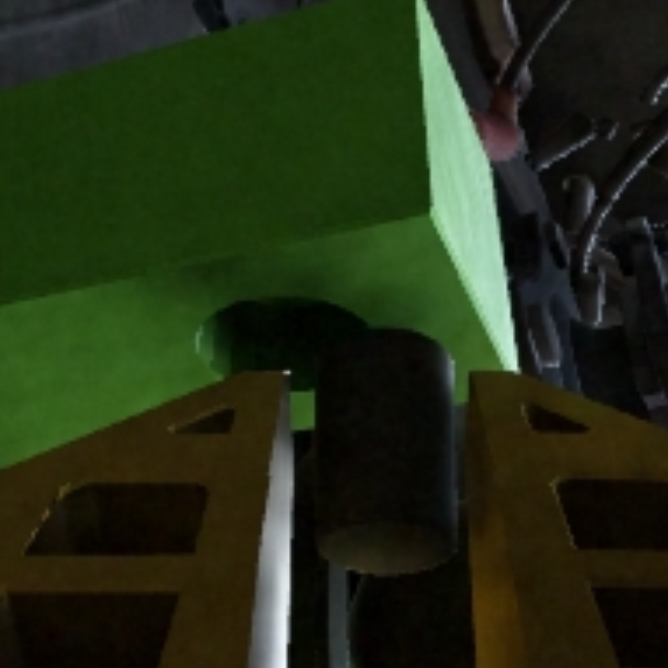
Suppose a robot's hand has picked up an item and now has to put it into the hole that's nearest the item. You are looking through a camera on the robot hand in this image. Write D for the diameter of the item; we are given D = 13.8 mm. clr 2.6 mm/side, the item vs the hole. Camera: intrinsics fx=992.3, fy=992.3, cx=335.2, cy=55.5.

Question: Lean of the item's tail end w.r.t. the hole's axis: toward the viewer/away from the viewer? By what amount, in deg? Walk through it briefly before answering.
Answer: Leading end at [383, 362]
10 mm back along its center line: [384, 459]
If it were straight, that would be at [386, 460]
The difference has a component of 0.8 px toward the viewer
At about 4.81 px/mm, that's 0.8 / 4.81 = 0.2 mm
Its tail end leans asin(0.2 / 10) = 1° that way, so its leading end points away from the viewer
So: toward, 1 deg
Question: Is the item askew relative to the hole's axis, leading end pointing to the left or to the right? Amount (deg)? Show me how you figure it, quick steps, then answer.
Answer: Leading end at [383, 362]
10 mm back along its center line: [384, 459]
If it were straight, that would be at [386, 460]
The difference has a component of 1.8 px to the left
At about 10.74 px/mm, that's 1.8 / 10.74 = 0.2 mm
Its tail end leans asin(0.2 / 10) = 1° that way, so its leading end points to the right
So: right, 1 deg
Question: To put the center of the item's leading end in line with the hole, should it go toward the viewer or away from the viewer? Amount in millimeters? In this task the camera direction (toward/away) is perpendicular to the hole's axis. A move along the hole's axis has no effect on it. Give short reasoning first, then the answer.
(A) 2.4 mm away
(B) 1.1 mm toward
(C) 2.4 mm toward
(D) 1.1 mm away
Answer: Leading end at [383, 362], hole at [286, 346]
Gap along the axis ≈ 3.1 mm
Pushed straight in, it lands at [382, 335]
Its miss has a component of 12.4 px toward the viewer
Scale that way ≈ 5.1 px/mm
Offset = 12.4 / 5.1 = 2.4 mm
So: A
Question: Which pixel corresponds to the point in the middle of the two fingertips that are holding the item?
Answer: [378, 402]
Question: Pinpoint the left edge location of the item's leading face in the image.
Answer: [314, 360]
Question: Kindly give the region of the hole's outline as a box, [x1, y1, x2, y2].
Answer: [196, 296, 377, 391]
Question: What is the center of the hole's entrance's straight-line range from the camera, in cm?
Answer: 10.8 cm
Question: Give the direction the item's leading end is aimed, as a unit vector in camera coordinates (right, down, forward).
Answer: [0.02, -0.68, 0.74]
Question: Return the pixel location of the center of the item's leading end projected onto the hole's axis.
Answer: [285, 373]
